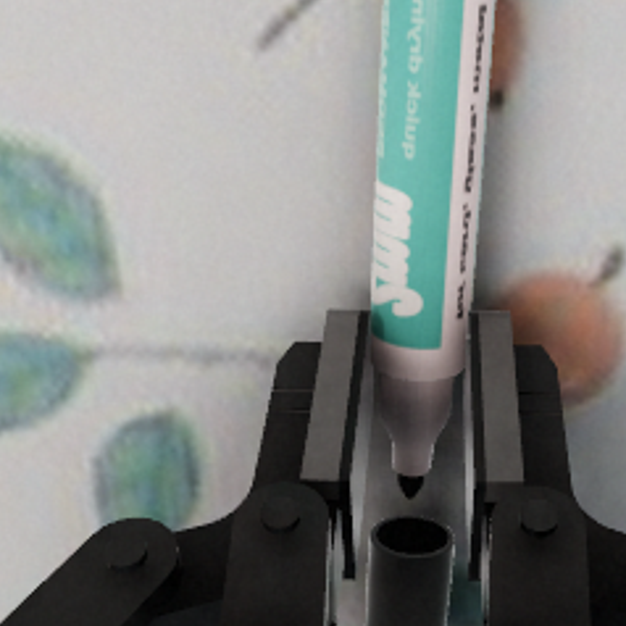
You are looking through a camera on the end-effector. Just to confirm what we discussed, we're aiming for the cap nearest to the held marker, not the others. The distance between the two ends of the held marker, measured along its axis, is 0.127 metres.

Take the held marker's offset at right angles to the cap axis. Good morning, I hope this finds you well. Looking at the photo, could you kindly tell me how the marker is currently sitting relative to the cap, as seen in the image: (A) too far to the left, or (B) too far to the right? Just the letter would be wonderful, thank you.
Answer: A
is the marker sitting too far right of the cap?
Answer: no
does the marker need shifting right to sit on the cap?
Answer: yes
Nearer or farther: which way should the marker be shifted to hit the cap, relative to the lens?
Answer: Farther
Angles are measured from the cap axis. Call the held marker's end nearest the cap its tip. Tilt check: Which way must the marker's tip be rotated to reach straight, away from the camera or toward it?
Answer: The tip must be rotated 5° toward the camera.
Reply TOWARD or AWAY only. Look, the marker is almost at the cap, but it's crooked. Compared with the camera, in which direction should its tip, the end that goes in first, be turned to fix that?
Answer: TOWARD
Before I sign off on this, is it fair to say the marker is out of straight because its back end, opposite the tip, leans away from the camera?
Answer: No
